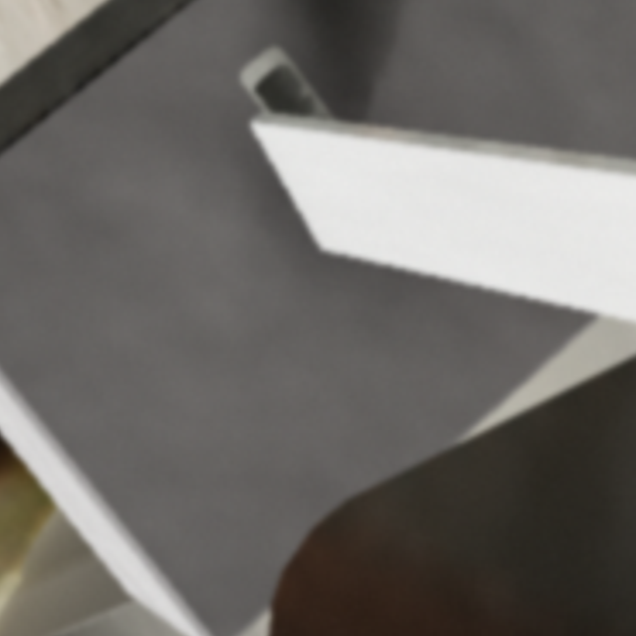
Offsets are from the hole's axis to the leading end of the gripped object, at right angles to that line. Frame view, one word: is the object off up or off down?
down

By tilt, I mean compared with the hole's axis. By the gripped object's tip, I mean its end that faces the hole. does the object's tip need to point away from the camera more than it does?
yes

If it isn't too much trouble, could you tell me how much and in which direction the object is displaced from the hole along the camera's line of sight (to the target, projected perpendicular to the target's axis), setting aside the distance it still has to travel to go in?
3.1 mm toward the camera

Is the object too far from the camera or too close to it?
Too close to the camera, by 3.1 mm.

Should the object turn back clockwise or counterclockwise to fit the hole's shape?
counterclockwise
